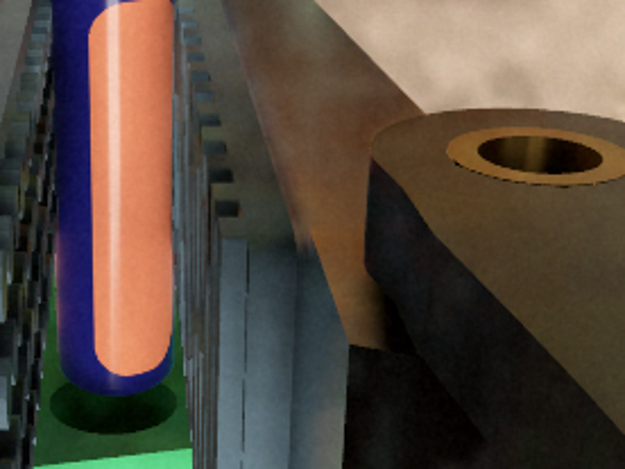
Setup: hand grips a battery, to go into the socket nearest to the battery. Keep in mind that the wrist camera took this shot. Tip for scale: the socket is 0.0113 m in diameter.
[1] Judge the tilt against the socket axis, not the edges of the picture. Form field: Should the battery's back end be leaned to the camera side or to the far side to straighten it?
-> The back end should be leaned 7.7° to the far side.

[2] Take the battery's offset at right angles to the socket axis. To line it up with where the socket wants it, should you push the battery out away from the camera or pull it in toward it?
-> Pull in

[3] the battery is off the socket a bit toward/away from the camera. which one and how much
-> away, 2.3 mm
